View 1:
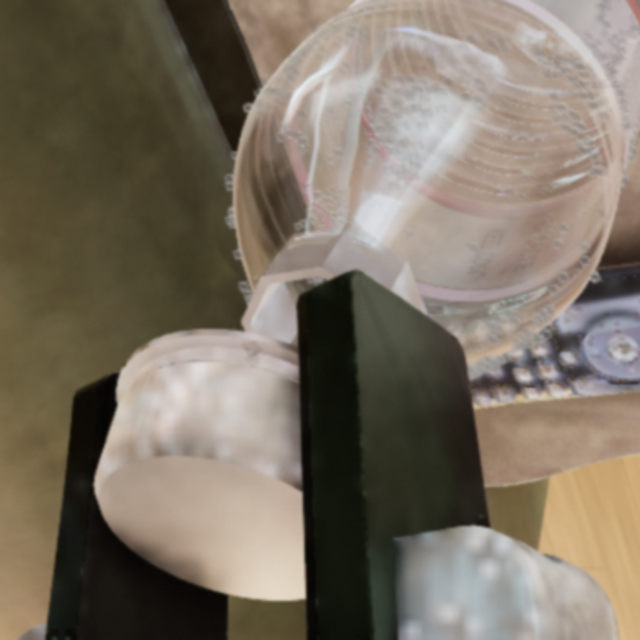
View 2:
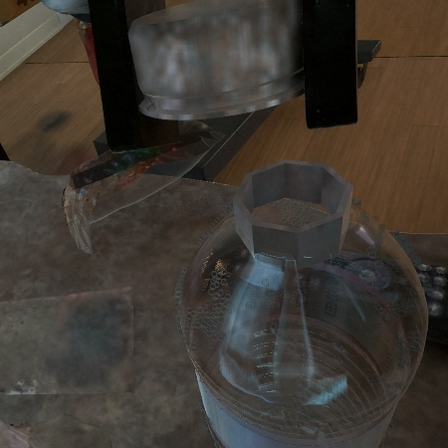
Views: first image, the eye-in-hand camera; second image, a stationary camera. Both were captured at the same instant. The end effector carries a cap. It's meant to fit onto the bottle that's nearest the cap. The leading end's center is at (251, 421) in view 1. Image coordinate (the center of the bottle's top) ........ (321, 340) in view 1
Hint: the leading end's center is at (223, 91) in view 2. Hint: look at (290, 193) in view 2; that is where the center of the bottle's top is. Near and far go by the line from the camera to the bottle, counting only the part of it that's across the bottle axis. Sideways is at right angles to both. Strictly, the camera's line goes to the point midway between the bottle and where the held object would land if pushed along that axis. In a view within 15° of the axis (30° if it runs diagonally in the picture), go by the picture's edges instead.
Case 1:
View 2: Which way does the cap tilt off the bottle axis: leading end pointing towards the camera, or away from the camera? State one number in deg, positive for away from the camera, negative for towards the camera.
-14
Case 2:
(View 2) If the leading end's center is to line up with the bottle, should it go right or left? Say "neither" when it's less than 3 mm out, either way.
right
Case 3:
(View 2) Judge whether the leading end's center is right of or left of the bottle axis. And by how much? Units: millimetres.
11.3 mm left
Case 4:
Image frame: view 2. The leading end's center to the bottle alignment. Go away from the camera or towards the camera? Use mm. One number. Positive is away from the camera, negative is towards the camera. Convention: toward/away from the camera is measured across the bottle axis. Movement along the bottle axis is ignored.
6.8
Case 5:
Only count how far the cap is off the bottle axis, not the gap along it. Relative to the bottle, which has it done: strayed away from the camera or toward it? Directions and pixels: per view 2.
toward
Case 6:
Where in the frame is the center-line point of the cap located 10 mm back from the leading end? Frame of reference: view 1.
(227, 498)
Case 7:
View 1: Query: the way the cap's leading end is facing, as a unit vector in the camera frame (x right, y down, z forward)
[0.24, -0.72, 0.65]
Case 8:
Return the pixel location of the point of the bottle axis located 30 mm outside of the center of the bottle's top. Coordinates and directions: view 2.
(290, 65)
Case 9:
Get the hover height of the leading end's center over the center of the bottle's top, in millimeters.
30.7
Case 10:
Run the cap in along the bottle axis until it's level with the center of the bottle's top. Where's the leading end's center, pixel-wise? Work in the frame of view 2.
(237, 217)
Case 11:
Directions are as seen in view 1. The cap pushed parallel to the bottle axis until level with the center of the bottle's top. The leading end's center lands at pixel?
(348, 271)
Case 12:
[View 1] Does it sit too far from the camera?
No.
